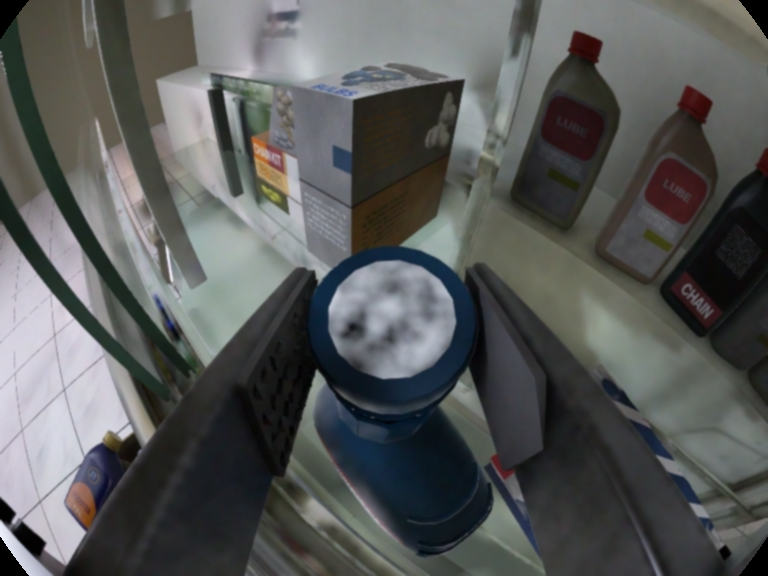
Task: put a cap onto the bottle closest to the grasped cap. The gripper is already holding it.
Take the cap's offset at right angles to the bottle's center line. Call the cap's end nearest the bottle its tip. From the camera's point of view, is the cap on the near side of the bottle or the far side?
The far side.

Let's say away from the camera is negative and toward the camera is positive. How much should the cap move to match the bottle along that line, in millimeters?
+3.2 mm

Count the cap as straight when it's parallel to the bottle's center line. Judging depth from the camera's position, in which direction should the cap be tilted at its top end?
Away from the camera's position

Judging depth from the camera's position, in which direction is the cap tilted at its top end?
Toward the camera's position

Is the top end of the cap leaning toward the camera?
Yes

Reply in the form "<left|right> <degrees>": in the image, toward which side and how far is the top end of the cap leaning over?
left 3
